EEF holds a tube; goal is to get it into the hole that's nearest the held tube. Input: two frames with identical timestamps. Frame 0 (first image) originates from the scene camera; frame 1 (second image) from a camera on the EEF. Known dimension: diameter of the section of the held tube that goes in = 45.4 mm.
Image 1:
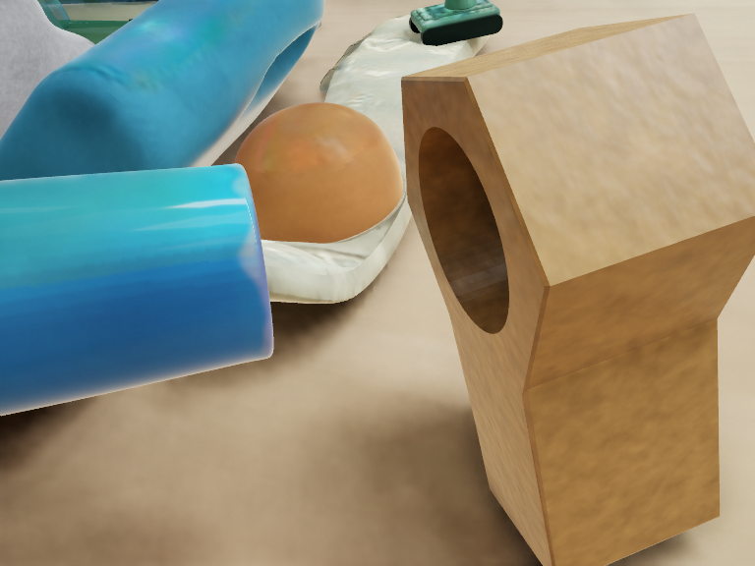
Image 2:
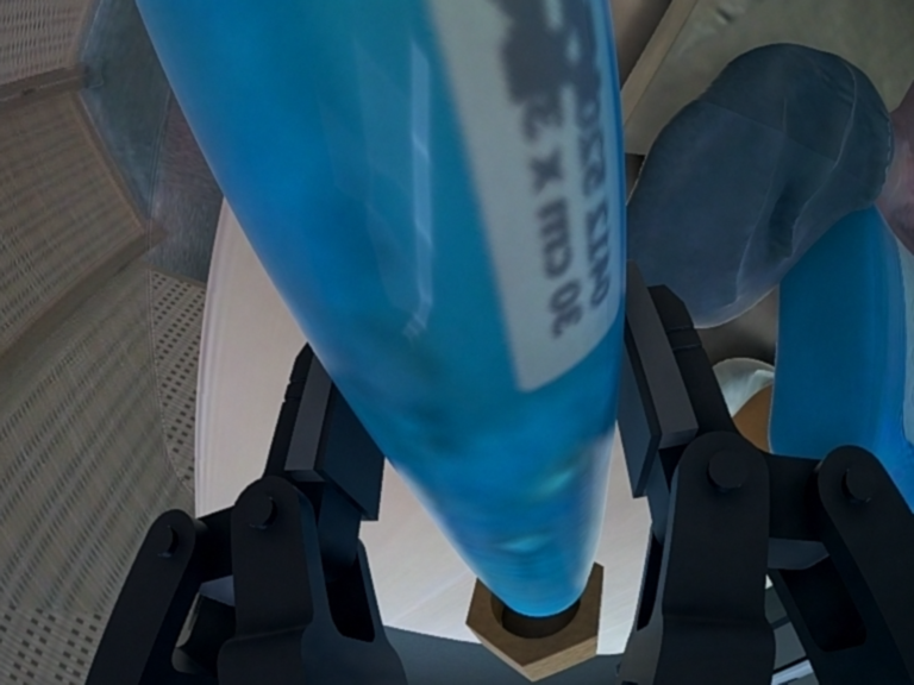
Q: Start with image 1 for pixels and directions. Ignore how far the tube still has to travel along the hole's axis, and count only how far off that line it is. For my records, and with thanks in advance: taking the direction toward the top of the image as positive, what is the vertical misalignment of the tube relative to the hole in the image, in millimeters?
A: +7.6 mm

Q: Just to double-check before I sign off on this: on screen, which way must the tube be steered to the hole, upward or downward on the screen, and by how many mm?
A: Downward, 7.6 mm

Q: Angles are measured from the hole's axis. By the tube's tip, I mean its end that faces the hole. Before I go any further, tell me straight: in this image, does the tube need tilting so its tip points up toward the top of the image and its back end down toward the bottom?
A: Yes

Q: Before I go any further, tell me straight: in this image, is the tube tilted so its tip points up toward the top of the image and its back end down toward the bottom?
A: No

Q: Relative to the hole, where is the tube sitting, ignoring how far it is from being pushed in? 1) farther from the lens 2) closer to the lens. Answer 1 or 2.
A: 1

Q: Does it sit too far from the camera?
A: Yes.

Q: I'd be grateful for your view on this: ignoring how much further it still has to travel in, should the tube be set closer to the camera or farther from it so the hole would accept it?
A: closer

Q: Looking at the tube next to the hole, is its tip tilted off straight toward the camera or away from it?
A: Its tip is tilted off away from the camera.
